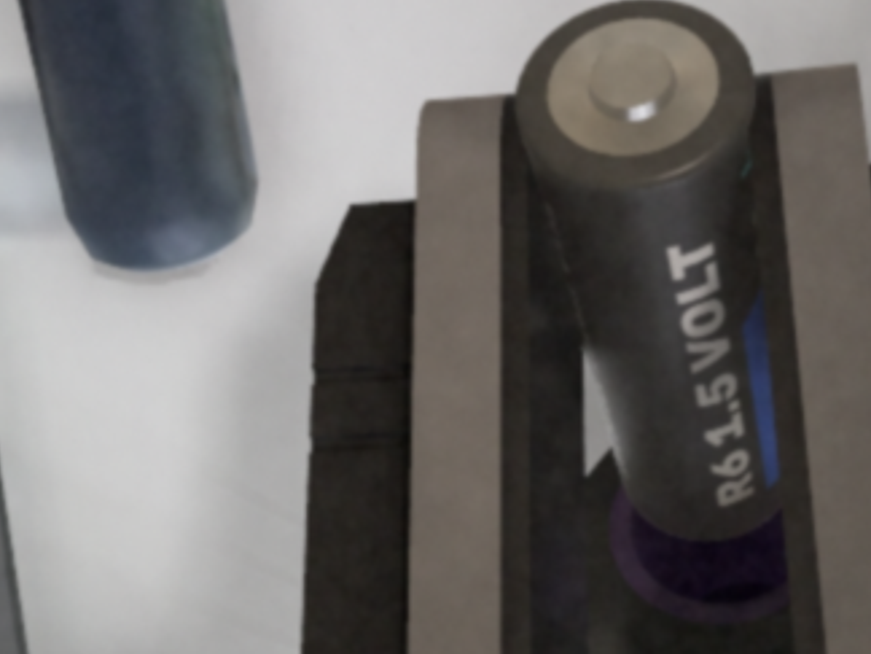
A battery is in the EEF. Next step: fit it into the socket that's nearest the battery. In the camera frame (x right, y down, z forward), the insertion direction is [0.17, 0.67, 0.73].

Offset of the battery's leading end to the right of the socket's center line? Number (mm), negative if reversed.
-0.2
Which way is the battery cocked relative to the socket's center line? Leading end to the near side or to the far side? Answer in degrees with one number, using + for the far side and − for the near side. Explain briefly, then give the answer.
Leading end at [709, 462]
30 mm back along its center line: [667, 256]
If it were straight, that would be at [661, 208]
The difference has a component of 46.0 px to the near side
At about 11.21 px/mm, that's 46.0 / 11.21 = 4.1 mm
Its back end leans asin(4.1 / 30) = 8° that way, so its leading end points to the far side
Answer: 8
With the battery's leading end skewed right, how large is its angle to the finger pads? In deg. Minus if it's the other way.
0
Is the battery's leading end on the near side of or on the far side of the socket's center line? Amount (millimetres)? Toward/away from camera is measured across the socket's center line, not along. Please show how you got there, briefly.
Leading end at [709, 462], socket at [723, 520]
Gap along the axis ≈ 4.7 mm
Pushed straight in, it lands at [715, 496]
Its miss has a component of 25.5 px to the far side
Scale that way ≈ 10.59 px/mm
Offset = 25.5 / 10.59 = 2.4 mm
Answer: 2.4 mm to the far side
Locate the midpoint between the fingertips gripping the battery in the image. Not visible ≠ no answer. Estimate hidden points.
[658, 244]
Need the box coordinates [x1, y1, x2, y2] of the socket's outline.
[630, 443, 818, 603]
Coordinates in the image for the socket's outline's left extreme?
[630, 537]
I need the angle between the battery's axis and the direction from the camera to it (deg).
27
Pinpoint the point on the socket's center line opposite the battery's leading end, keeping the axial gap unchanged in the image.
[717, 487]
